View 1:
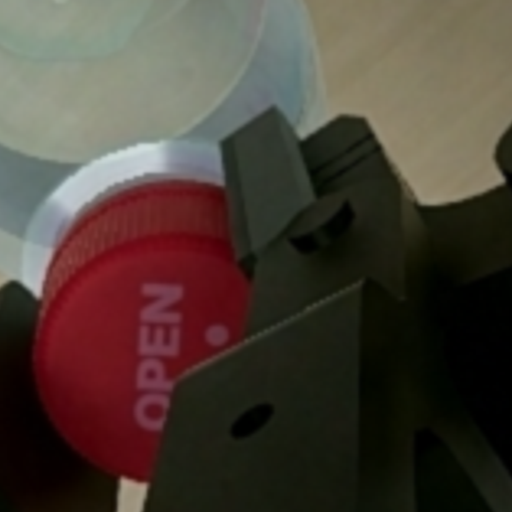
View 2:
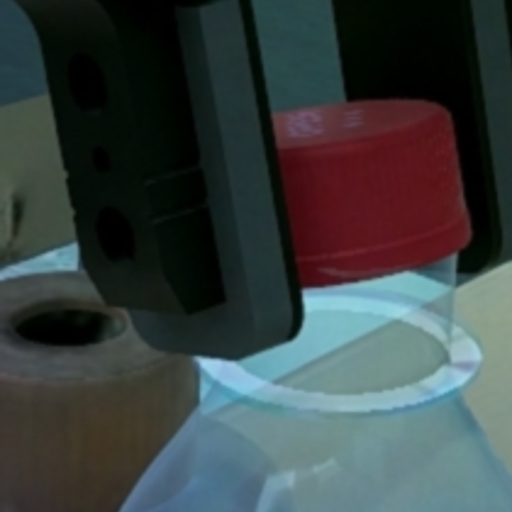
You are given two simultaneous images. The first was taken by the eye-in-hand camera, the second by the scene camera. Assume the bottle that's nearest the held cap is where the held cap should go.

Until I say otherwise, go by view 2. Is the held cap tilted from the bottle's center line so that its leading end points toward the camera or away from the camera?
toward

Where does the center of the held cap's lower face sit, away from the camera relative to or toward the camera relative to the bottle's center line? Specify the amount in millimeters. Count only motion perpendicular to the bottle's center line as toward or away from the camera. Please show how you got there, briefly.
View 2: leading end at (342, 255), bottle at (339, 343)
View 1: leading end at (176, 307), bottle at (161, 265)
Let g be the gap along the axis, d the offset away from view 2's camera, and s the offset to the right in view 2
s ≈ -0.2 mm
In view 2 it looks 9.8 mm out along the axis: 0.9 g + 0.44 d = 9.8
In view 1 it looks 4.7 mm out along the axis: 0.59 g - 0.75 d + 0.28 s = 4.7
Solving: g = 10.1 mm, d = 1.6 mm
So: away, 1.6 mm

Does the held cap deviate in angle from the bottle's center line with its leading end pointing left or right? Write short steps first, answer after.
Leading end at (342, 255)
10 mm back along its center line: (329, 167)
If it were straight, that would be at (346, 172)
The difference has a component of 17.4 px left
At about 9.22 px/mm, that's 17.4 / 9.22 = 1.9 mm
Its rear end leans asin(1.9 / 10) = 11° that way, so its leading end points right
So: right
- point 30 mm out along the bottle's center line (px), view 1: (209, 444)
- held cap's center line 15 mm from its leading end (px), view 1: (176, 372)
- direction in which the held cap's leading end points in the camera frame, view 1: [0.02, -0.46, 0.89]
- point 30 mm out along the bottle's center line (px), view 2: (351, 93)
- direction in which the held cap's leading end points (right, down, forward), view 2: [0.11, 0.97, 0.20]
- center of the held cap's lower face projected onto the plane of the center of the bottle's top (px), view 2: (338, 337)
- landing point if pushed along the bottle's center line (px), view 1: (161, 253)

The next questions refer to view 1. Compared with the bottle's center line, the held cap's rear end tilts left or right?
left
